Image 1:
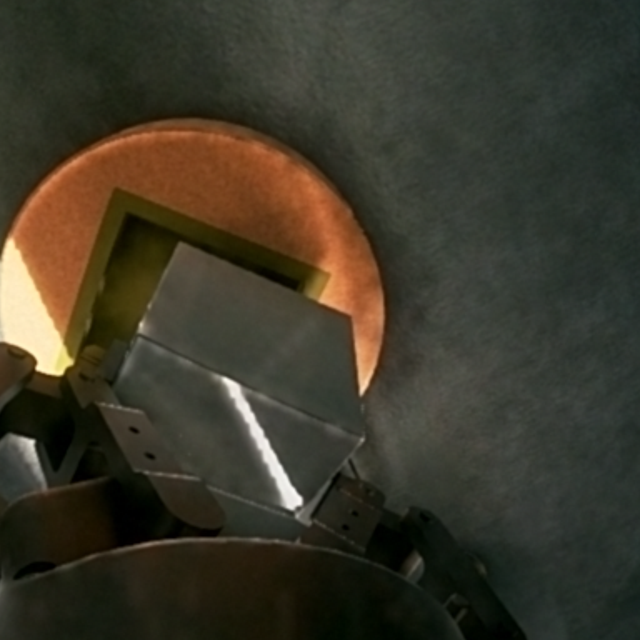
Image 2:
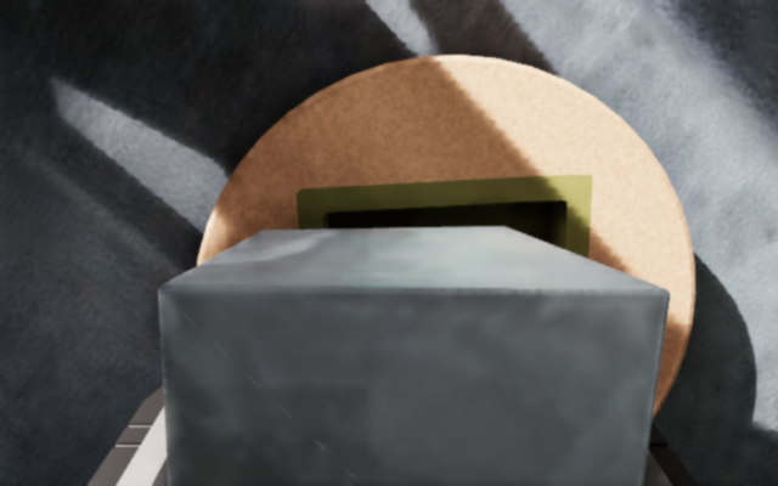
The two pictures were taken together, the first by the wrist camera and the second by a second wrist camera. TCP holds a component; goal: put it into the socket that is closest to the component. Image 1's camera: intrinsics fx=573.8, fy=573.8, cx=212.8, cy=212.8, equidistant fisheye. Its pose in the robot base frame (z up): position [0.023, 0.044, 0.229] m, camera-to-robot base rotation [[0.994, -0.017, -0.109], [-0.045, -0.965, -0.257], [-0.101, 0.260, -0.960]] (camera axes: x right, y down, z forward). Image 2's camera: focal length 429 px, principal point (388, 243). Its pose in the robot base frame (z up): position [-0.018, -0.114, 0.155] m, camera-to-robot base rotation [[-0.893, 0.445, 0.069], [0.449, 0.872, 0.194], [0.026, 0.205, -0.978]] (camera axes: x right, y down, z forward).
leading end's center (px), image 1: (228, 354)
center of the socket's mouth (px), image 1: (182, 328)
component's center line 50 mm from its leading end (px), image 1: (216, 435)
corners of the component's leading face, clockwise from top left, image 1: (179, 239), (352, 315), (270, 447), (116, 385)
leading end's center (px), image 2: (385, 343)
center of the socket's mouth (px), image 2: (447, 322)
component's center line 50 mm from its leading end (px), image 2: (388, 456)
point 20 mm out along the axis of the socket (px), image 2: (459, 351)
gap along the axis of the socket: 9 mm
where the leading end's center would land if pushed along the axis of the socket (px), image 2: (385, 331)
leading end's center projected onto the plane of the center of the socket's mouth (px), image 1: (230, 343)
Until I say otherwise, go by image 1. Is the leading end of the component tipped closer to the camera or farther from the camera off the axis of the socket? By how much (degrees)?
closer, 1 degree
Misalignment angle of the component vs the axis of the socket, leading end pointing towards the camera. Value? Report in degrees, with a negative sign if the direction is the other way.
1
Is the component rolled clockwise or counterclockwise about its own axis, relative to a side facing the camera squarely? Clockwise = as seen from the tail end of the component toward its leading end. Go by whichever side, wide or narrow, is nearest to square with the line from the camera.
clockwise
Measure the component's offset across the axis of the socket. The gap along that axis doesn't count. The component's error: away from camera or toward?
Away from the camera.
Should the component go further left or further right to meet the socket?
left
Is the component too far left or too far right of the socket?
right
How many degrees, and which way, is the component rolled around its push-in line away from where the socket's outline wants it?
2° clockwise.
